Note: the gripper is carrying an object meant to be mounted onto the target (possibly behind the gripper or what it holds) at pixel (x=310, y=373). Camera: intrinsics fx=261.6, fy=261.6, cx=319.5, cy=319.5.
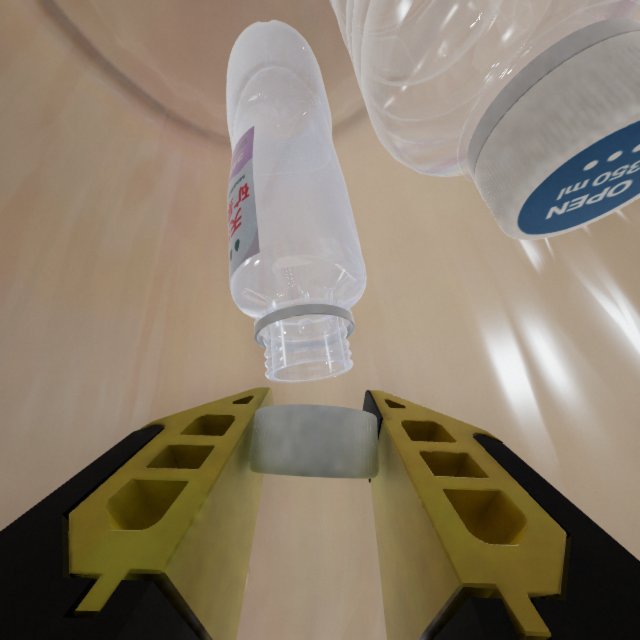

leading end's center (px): (316, 416)
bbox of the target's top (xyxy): [265, 359, 353, 383]
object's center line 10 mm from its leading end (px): (314, 454)
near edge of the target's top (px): (308, 361)
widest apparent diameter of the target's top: 89 px
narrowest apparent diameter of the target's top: 20 px
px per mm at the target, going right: 3.1
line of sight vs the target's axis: 77.1°
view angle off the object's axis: 81.3°
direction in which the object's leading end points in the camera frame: [0.04, -0.87, 0.48]
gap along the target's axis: 1.37 cm
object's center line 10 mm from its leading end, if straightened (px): (320, 454)
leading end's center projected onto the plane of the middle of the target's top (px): (310, 370)
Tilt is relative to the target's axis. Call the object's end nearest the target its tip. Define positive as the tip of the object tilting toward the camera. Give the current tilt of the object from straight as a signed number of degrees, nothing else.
-4.7
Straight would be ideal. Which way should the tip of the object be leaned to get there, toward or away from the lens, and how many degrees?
Toward the lens, 4.7°
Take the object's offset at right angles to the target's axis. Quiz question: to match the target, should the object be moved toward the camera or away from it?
Away from it
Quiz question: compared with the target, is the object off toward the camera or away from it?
Toward it
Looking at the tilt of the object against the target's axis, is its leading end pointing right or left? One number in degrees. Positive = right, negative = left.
10.2
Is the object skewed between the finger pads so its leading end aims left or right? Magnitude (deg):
right, 1.0°
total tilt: 11.3°
